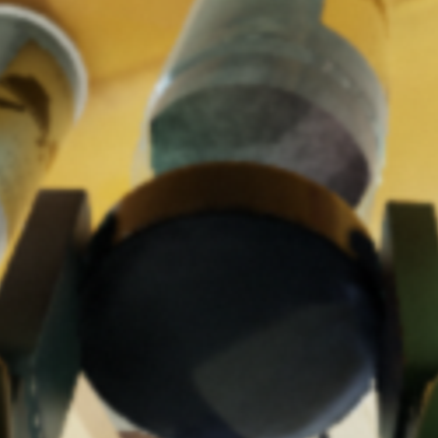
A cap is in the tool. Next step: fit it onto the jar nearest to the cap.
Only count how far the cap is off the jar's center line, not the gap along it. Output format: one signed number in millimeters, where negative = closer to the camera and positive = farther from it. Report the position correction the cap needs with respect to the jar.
-5.2
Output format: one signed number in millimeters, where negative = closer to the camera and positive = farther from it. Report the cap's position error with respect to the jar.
5.2
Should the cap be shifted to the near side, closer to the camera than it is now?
Yes
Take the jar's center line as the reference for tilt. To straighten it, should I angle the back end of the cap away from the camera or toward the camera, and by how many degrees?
Away from the camera, 2 degrees
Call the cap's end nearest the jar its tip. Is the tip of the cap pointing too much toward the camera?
No
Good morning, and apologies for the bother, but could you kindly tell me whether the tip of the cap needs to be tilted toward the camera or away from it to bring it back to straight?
Toward
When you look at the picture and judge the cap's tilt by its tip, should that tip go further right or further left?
The tip should go further right.
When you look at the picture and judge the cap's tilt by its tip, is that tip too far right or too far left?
The tip is too far left.
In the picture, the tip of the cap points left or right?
left
